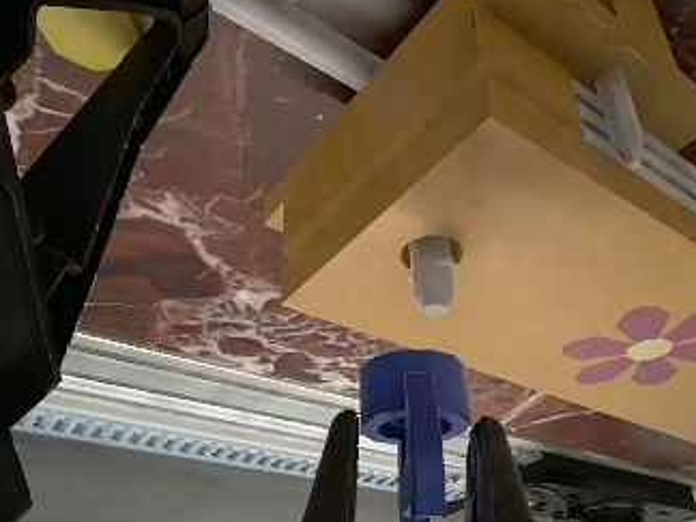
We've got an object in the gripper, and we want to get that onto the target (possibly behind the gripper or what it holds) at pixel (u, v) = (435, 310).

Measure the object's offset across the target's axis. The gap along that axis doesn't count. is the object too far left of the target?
yes

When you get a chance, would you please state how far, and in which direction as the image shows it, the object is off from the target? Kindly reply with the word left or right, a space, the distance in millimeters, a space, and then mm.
left 6 mm

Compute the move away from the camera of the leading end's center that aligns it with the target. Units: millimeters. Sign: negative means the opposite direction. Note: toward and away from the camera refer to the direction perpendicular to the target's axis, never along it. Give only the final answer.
+4

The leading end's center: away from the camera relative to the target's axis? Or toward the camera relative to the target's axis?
Toward

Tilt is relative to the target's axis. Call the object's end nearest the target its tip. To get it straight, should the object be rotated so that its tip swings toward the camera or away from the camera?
Away from the camera

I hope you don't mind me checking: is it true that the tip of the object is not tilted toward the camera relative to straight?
No

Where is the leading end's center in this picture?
(411, 370)

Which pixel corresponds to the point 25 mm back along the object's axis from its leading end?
(418, 495)

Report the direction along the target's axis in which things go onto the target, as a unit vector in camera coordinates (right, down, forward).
[-0.05, -0.86, 0.51]

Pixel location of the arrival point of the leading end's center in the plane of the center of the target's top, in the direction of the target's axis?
(407, 301)

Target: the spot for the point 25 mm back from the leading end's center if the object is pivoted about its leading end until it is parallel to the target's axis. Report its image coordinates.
(419, 493)

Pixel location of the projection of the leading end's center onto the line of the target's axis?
(440, 377)
